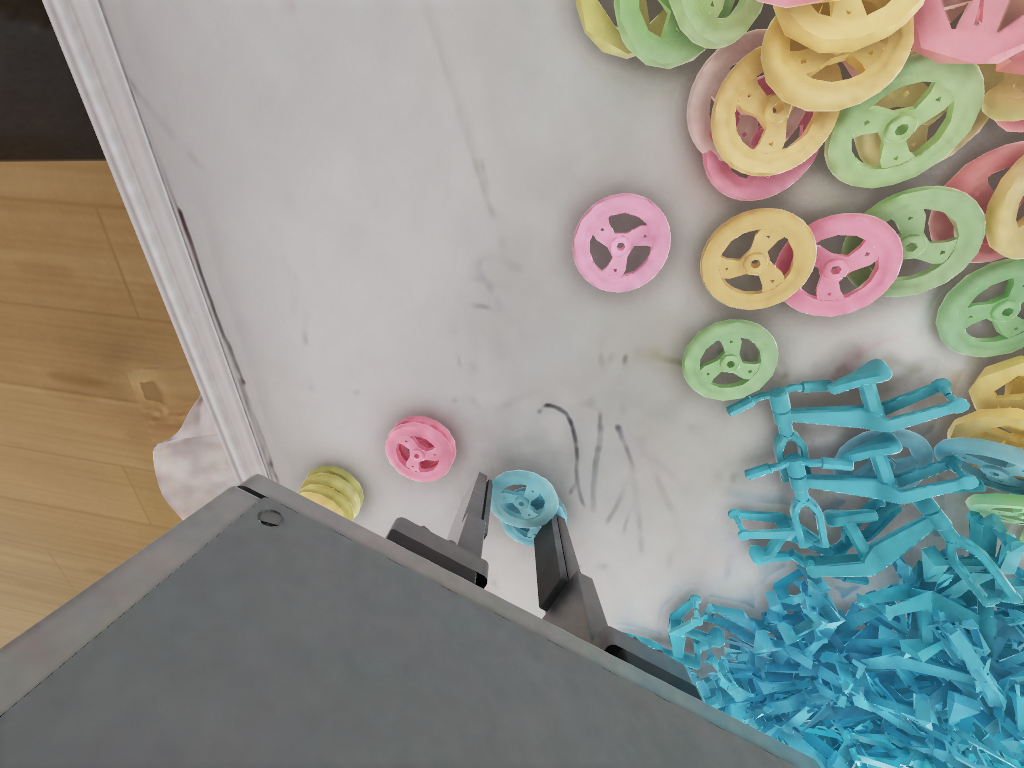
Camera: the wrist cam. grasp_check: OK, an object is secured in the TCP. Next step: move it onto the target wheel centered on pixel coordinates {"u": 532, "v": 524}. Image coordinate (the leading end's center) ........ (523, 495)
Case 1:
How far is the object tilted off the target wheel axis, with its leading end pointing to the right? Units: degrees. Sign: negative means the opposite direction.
-1
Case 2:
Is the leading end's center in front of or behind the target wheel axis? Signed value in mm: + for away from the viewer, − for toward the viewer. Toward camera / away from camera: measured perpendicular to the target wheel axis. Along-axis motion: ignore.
-16.8
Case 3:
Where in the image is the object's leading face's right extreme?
(557, 503)
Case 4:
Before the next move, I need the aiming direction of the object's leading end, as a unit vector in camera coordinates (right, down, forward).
[0.17, -0.47, 0.87]
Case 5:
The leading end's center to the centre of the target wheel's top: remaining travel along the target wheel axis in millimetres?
1.4 mm
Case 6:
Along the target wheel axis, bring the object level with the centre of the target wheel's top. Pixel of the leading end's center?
(523, 493)
